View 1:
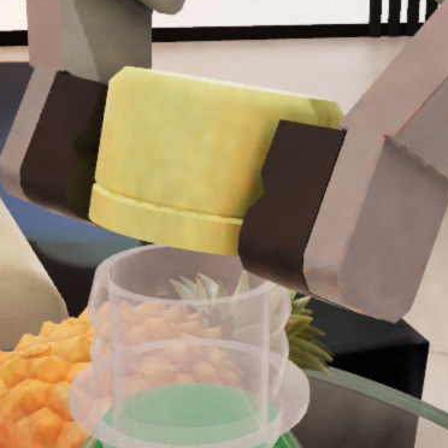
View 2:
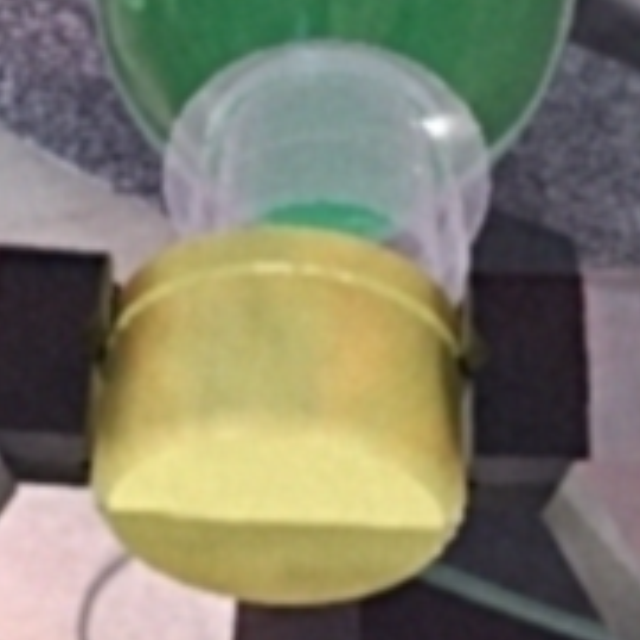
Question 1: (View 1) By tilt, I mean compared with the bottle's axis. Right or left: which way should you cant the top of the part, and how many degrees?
Left, 8 degrees

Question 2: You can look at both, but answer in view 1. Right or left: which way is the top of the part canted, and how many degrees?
Right, 8 degrees

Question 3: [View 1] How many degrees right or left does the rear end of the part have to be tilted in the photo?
8° left.

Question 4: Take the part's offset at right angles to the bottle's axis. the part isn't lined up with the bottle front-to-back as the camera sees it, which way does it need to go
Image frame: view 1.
back, away from the camera

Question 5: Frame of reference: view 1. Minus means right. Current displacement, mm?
-2.4 mm

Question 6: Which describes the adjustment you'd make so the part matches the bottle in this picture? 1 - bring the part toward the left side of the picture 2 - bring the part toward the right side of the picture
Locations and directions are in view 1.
1

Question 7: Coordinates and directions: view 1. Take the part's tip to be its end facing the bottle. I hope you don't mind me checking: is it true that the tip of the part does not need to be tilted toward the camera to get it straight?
Yes

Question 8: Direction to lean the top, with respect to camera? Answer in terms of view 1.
Toward the camera.

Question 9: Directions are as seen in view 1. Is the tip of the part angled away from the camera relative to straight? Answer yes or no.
no
